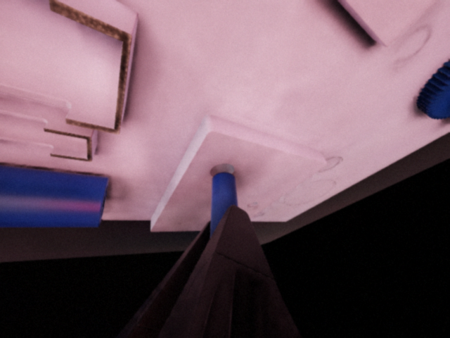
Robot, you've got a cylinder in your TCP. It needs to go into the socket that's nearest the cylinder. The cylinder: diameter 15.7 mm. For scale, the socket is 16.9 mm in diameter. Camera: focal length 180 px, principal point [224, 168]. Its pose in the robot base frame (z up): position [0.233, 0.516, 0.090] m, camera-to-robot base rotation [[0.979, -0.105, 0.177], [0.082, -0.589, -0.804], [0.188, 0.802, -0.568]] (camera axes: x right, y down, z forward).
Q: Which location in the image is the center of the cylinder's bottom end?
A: [223, 179]
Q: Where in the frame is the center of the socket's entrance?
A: [222, 171]
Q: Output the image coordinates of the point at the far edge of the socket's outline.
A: [223, 177]
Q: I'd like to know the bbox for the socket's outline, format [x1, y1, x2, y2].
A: [210, 163, 234, 178]
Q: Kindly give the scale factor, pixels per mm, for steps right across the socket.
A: 1.5
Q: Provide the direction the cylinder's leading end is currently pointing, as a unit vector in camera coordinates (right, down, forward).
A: [-0.03, -0.70, 0.71]
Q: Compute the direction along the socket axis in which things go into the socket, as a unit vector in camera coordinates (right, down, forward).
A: [-0.19, -0.80, 0.57]
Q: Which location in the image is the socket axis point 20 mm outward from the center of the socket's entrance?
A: [227, 197]
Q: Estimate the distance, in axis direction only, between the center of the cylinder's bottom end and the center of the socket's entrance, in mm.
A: 7.2 mm
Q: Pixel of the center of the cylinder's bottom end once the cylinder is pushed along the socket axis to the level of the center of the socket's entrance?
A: [221, 171]
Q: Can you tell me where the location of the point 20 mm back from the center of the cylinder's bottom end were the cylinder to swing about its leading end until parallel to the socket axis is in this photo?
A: [230, 207]
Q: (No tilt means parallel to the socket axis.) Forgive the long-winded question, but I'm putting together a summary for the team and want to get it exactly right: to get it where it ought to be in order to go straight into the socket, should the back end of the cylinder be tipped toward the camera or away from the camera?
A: Away
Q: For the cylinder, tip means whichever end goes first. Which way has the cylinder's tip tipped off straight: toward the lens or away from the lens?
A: Away from the lens, by 11°.
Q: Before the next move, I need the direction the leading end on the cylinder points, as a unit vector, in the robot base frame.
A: [0.17, -0.16, -0.97]
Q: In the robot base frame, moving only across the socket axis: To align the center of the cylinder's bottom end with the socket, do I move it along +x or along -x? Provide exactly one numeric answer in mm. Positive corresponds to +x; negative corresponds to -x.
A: 0.2
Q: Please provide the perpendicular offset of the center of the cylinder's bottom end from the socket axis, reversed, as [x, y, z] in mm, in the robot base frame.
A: [0.2, -0.4, 0.0]
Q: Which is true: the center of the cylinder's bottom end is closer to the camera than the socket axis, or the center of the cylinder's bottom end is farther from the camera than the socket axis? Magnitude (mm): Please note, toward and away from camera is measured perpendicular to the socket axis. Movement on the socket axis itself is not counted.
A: closer, 0.4 mm
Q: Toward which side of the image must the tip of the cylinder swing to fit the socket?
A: Left
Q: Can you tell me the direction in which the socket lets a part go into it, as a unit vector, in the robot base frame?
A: [0.00, 0.00, -1.00]
